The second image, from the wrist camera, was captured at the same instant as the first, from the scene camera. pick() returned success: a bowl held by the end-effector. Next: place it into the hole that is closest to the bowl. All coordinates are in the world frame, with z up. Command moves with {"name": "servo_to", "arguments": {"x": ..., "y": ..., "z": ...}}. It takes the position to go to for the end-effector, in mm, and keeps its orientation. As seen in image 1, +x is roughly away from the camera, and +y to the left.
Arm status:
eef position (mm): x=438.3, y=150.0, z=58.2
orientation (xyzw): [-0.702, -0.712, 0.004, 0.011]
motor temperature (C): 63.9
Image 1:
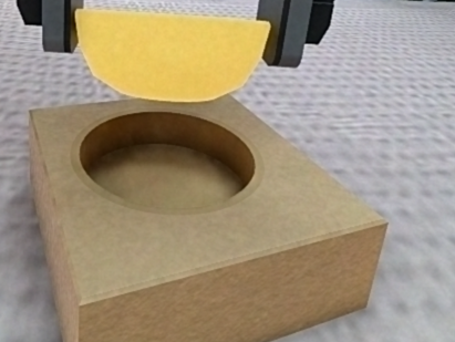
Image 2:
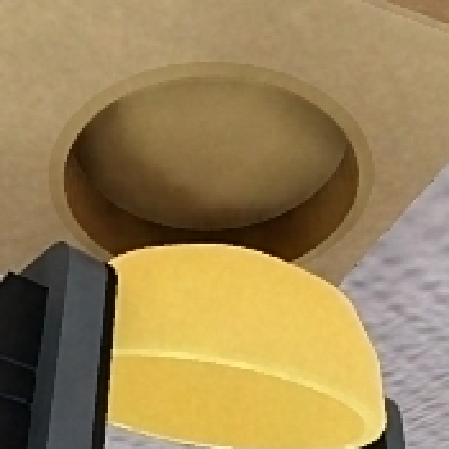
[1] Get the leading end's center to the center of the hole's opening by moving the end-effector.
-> {"name": "servo_to", "arguments": {"x": 440.0, "y": 148.5, "z": 39.9}}
